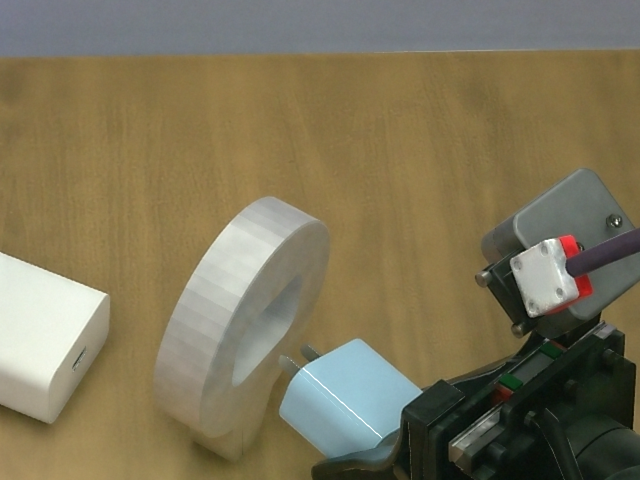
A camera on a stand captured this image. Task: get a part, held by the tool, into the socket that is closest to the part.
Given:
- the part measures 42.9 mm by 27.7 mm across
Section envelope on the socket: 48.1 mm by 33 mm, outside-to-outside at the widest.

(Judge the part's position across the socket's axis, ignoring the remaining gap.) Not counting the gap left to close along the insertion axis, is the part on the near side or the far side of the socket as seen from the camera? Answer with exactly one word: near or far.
far
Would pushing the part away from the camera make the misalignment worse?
Yes
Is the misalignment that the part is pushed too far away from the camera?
Yes
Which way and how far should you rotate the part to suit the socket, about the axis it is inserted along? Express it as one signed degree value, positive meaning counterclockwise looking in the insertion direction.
+10°
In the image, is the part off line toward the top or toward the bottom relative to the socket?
Toward the bottom
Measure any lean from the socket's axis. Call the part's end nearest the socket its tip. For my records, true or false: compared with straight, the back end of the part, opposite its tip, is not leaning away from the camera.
True
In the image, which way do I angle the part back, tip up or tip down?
Tip down
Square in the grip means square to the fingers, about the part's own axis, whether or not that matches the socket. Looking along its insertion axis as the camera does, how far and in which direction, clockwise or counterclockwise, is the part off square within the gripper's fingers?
It's 14° clockwise off square in the fingers.
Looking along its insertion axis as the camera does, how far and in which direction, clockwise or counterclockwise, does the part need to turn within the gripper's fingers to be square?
It needs to turn 14° counterclockwise in the fingers.
